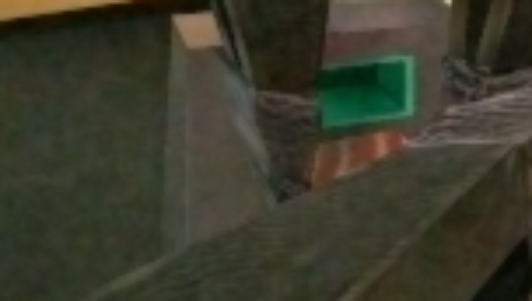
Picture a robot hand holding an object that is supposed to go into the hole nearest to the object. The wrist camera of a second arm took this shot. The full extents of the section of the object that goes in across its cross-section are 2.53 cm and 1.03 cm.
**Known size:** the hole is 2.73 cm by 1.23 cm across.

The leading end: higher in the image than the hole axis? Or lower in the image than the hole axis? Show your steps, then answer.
Leading end at (339, 162), hole at (342, 94)
Gap along the axis ≈ 8.7 mm
Pushed straight in, it lands at (331, 151)
Its miss has a component of 56.0 px down in the image
Scale that way ≈ 4.36 px/mm
Offset = 56.0 / 4.36 = 12.8 mm
Answer: Lower
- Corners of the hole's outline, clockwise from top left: (278, 74), (404, 60), (404, 112), (278, 129)
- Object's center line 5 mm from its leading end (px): (343, 167)
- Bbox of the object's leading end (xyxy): [276, 128, 399, 198]
